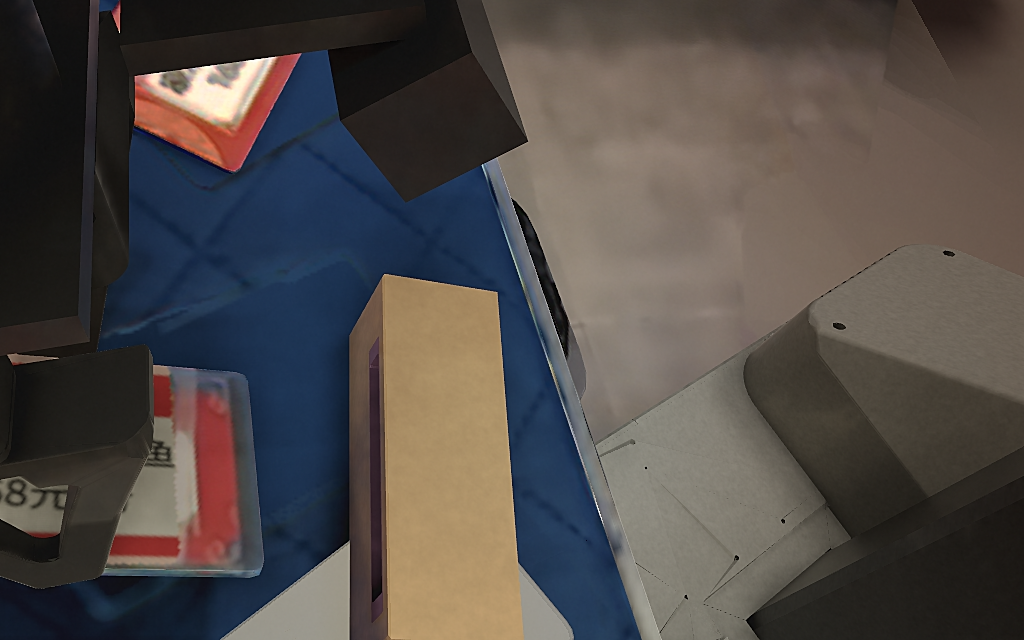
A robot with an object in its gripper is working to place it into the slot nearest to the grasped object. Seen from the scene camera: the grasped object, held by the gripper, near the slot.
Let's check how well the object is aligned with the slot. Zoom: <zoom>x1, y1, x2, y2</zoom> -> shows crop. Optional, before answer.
<zoom>70, 160, 550, 640</zoom>
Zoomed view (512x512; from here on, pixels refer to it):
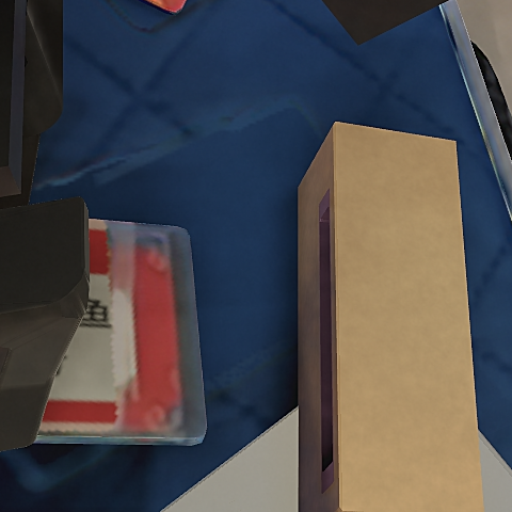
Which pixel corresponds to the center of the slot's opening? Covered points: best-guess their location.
(325, 332)
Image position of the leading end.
(196, 329)
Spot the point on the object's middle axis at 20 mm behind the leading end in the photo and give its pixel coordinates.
(107, 324)
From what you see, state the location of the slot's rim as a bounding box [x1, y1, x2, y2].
[319, 204, 332, 473]
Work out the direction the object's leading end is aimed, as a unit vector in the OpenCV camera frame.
[0.91, 0.11, 0.41]
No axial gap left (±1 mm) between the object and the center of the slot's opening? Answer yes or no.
No
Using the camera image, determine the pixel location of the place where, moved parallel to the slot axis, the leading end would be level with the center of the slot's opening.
(322, 341)
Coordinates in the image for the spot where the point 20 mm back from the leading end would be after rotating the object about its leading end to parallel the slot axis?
(107, 320)
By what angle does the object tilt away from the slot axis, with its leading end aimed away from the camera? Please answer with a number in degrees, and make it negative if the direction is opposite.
+2.8
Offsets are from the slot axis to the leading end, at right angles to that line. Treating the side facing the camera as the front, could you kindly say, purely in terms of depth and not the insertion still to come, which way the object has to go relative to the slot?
Toward the front
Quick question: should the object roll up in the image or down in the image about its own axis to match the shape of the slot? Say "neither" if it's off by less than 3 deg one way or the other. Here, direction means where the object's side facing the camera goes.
Down
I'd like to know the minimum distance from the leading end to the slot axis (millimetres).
3 mm
